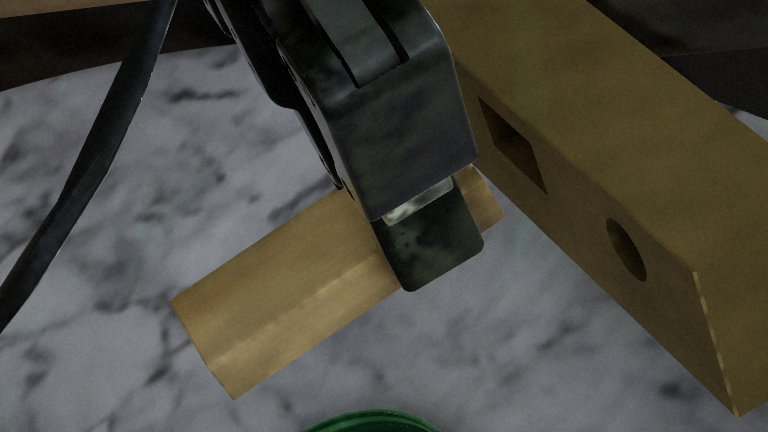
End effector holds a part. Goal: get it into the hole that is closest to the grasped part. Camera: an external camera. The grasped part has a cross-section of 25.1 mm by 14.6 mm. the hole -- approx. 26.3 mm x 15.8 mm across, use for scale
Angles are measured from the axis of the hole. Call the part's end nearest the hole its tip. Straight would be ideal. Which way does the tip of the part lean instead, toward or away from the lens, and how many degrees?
Toward the lens, 9°

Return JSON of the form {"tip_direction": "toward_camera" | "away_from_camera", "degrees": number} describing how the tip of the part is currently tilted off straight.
{"tip_direction": "toward_camera", "degrees": 9}

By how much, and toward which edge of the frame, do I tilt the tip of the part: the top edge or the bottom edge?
4° toward the bottom edge

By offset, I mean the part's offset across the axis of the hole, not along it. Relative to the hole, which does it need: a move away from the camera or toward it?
toward

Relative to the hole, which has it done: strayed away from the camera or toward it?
away
